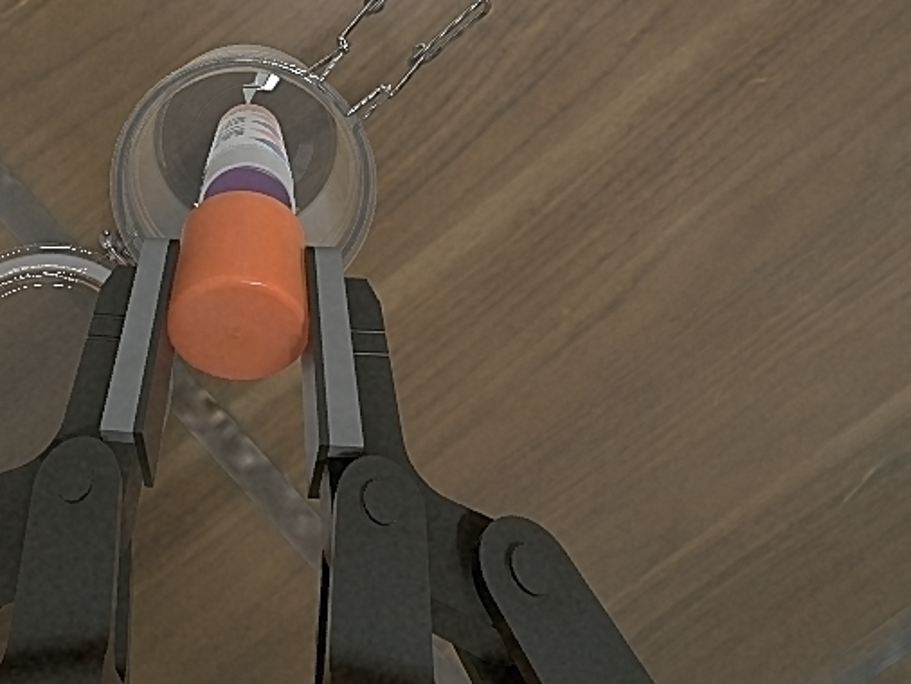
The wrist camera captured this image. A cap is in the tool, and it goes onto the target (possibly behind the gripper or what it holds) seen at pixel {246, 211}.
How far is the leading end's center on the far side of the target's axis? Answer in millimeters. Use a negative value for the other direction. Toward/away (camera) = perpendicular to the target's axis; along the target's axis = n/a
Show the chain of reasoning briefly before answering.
Leading end at x=242, y=239, target at x=246, y=211
Gap along the axis ≈ 18.9 mm
Pushed straight on, it lands at x=244, y=211
Its miss has a component of 0.5 px further from the camera
Scale that way ≈ 3.85 px/mm
Offset = 0.5 / 3.85 = 0.1 mm
So: +0.1
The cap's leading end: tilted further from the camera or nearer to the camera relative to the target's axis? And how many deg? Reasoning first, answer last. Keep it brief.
Leading end at x=242, y=239
20 mm back along its center line: x=238, y=313
If it were straight, that would be at x=241, y=279
The difference has a component of 37.5 px further from the camera
At about 5.1 px/mm, that's 37.5 / 5.1 = 7.4 mm
Its tail end leans asin(7.4 / 20) = 22° that way, so its leading end points nearer to the camera
So: Nearer, 22 degrees
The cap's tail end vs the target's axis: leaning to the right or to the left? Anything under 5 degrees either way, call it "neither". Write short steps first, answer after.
Leading end at x=242, y=239
20 mm back along its center line: x=238, y=313
If it were straight, that would be at x=241, y=279
The difference has a component of 1.4 px to the left
At about 5.26 px/mm, that's 1.4 / 5.26 = 0.3 mm
Its tail end leans asin(0.3 / 20) = 1° that way, so its leading end points to the right
So: neither
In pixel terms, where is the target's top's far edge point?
x=244, y=259
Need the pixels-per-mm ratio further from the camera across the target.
3.9
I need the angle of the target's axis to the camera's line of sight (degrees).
19 degrees
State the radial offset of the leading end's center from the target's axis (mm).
0.6 mm
